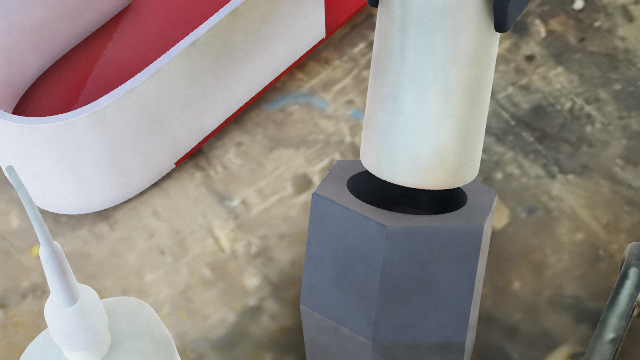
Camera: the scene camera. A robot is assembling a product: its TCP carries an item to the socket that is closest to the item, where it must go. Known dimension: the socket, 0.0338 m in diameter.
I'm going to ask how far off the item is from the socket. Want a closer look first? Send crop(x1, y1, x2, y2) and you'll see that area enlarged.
crop(270, 0, 570, 300)
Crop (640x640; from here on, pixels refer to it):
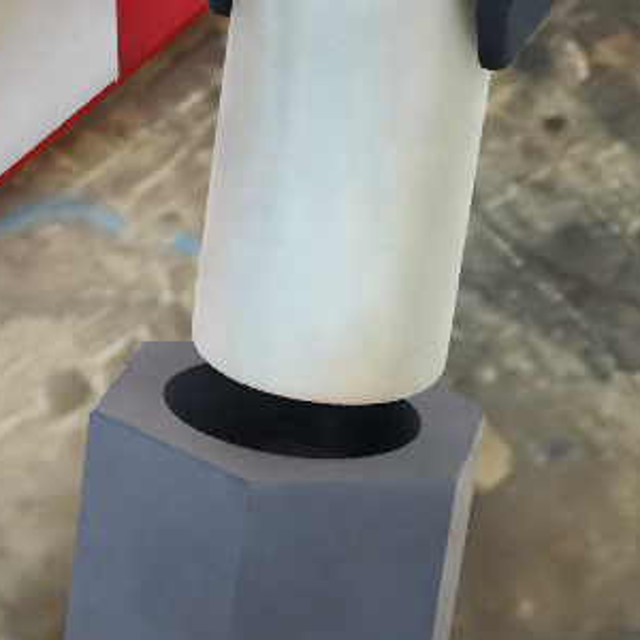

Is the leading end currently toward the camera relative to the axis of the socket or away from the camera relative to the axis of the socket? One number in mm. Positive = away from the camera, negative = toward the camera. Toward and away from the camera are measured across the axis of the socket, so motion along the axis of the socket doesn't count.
0

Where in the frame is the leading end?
[316, 359]

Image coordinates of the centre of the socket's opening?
[292, 407]

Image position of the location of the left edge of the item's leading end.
[191, 341]

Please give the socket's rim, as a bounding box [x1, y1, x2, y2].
[163, 358, 421, 459]

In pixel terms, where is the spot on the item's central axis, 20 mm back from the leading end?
[336, 213]

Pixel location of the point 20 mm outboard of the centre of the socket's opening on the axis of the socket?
[312, 262]

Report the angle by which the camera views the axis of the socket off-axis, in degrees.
69

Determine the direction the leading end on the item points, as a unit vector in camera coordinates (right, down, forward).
[-0.10, 0.92, 0.38]

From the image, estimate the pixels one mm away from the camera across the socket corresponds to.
2.8

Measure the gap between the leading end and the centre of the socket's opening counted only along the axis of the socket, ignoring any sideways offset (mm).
7

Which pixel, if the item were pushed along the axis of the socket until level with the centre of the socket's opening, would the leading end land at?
[309, 410]

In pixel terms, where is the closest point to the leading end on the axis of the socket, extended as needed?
[299, 355]
